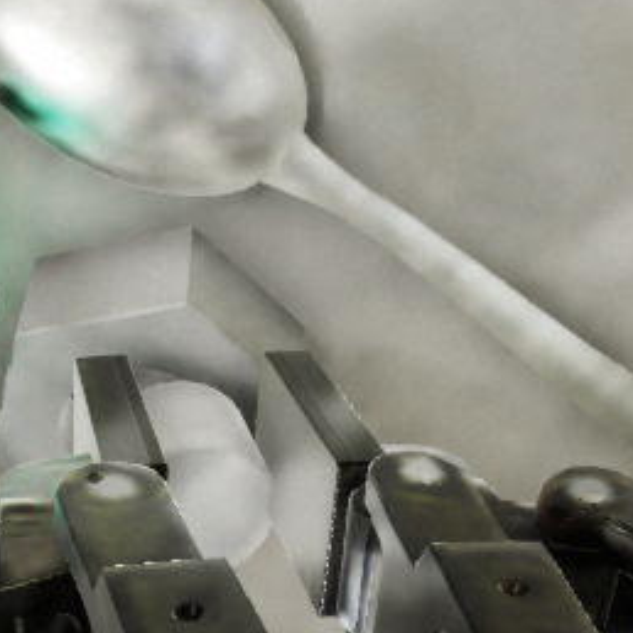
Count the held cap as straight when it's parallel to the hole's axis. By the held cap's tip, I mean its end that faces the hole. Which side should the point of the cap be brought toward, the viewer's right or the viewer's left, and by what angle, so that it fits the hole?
The viewer's right, 15°
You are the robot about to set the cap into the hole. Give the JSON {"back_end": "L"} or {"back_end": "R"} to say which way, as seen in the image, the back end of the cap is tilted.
{"back_end": "R"}
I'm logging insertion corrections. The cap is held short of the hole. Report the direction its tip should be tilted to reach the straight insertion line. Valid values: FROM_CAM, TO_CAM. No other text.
TO_CAM
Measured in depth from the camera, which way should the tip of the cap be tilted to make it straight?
Toward the camera
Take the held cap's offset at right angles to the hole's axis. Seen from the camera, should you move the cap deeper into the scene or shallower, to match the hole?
Deeper
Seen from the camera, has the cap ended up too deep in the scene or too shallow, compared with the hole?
Too shallow
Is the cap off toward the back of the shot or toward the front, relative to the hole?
Toward the front
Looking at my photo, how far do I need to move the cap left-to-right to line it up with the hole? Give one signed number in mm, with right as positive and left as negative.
-4.7 mm
